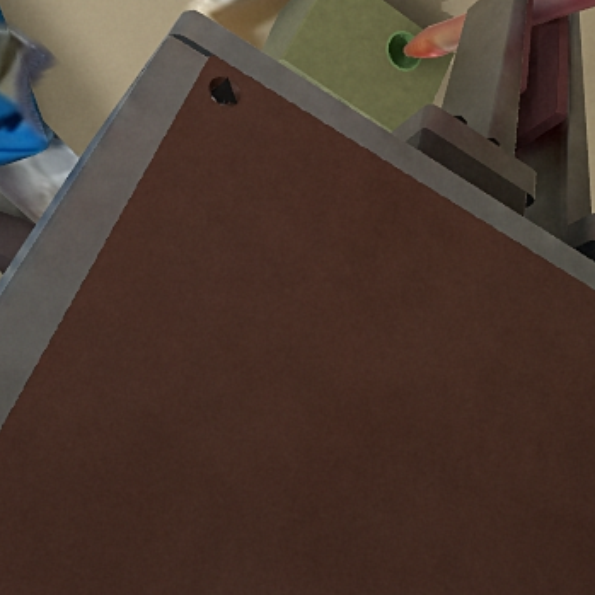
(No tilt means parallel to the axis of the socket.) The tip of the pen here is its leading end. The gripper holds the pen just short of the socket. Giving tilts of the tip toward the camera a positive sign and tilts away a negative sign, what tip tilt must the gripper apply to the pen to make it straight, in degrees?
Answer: +5°

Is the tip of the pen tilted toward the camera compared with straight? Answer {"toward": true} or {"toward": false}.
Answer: {"toward": false}

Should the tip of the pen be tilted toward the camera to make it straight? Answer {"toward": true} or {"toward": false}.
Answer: {"toward": true}
